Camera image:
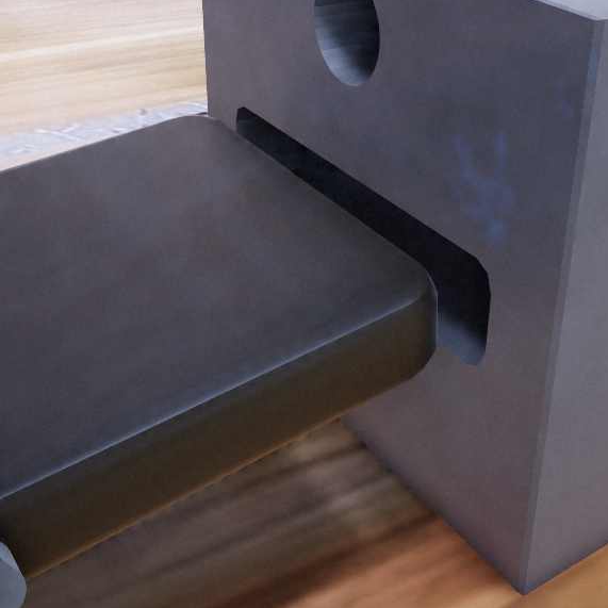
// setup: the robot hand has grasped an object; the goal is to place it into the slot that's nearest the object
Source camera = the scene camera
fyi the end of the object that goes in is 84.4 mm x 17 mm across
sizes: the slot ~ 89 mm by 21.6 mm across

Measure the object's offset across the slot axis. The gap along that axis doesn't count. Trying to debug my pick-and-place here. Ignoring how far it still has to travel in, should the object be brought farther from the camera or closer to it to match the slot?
Farther
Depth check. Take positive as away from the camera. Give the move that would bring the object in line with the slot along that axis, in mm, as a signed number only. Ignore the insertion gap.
+8.6
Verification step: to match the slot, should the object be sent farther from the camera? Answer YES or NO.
YES
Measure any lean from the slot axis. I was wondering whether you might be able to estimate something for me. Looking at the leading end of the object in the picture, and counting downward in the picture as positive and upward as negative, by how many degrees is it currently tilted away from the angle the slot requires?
-5°
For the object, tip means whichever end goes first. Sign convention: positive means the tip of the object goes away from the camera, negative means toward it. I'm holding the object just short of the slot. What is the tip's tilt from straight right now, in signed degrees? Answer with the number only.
-3
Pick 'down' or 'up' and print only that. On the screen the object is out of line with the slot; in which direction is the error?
up
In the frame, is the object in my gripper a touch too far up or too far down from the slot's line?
up
